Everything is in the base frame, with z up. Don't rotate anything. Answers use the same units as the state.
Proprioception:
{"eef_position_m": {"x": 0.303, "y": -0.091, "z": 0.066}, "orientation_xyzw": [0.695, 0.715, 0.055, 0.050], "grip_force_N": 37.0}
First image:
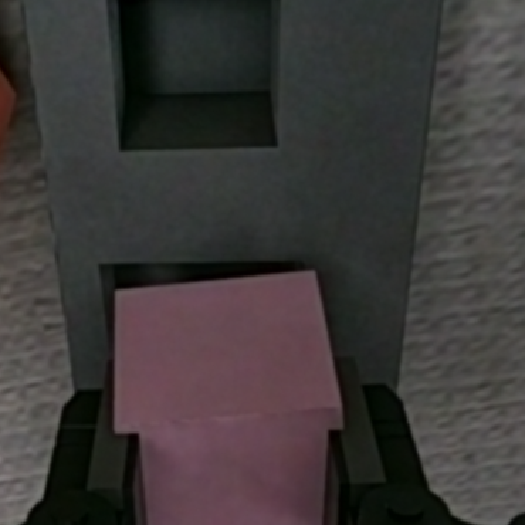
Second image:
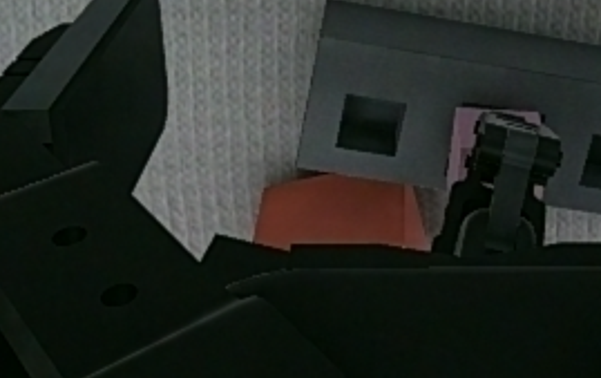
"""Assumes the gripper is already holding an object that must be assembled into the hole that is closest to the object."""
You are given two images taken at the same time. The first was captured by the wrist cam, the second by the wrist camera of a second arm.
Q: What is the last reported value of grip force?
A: 37.0 N
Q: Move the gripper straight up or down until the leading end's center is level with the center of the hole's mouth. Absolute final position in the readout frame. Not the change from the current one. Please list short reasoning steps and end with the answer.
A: Now at {"x": 0.303, "y": -0.091, "z": 0.066}
Move by {"x": 0.000, "y": 0.000, "z": -0.008}
x: 0.303 + 0.000 = 0.303
y: -0.091 + 0.000 = -0.091
z: 0.066 - 0.008 = 0.058
Final answer: {"x": 0.303, "y": -0.091, "z": 0.058}
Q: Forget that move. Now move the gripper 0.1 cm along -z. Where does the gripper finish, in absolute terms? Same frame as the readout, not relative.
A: {"x": 0.303, "y": -0.091, "z": 0.065}
